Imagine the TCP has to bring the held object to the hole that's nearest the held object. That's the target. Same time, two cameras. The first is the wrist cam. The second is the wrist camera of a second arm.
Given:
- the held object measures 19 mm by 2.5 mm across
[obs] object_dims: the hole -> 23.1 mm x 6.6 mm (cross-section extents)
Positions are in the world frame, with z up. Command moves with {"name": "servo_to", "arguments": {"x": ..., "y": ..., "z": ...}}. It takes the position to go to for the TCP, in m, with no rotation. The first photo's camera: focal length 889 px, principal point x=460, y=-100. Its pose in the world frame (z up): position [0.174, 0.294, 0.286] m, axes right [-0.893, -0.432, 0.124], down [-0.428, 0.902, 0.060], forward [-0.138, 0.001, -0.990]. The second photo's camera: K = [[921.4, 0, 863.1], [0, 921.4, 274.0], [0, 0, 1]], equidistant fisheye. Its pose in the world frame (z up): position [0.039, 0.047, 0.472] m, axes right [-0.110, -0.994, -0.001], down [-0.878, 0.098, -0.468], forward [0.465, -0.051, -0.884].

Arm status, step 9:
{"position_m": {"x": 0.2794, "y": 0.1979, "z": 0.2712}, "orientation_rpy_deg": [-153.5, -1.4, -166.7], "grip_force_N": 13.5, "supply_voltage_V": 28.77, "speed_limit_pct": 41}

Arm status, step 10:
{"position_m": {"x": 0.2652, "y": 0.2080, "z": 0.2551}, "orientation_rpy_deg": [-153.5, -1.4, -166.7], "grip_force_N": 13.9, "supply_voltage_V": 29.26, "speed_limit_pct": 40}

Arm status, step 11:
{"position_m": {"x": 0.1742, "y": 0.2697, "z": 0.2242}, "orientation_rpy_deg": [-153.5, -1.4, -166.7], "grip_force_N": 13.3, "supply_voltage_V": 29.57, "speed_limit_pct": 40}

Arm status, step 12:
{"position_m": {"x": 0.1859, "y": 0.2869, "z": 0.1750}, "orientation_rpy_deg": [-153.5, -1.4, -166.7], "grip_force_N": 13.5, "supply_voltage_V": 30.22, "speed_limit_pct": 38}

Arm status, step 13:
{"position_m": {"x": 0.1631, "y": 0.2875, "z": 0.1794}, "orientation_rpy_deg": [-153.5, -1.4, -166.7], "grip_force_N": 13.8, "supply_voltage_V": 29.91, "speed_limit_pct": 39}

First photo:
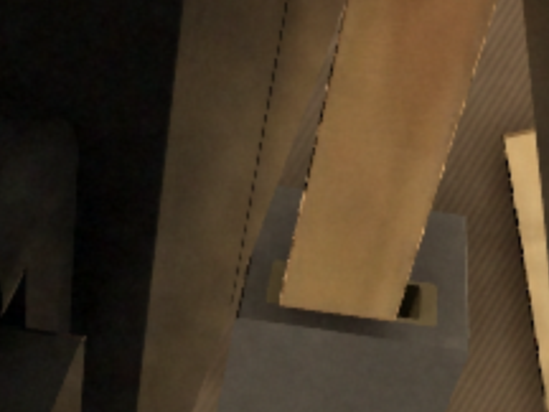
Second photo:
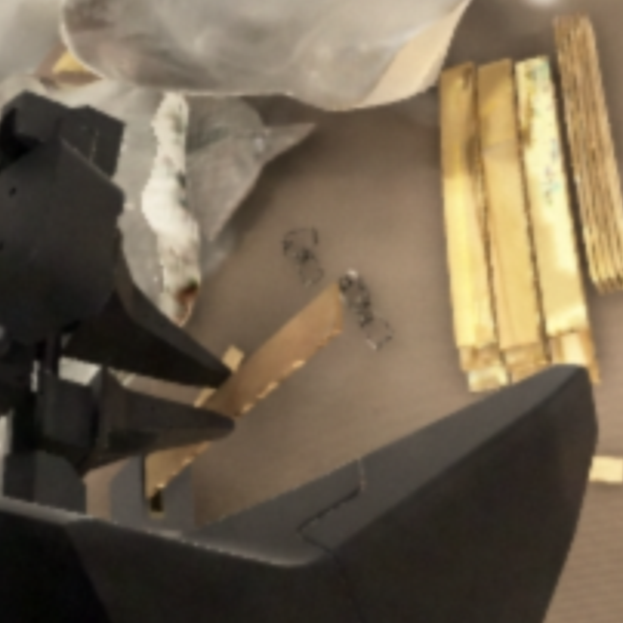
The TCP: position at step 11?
{"x": 0.1742, "y": 0.2697, "z": 0.2242}
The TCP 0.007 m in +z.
{"name": "servo_to", "arguments": {"x": 0.1631, "y": 0.2875, "z": 0.1864}}
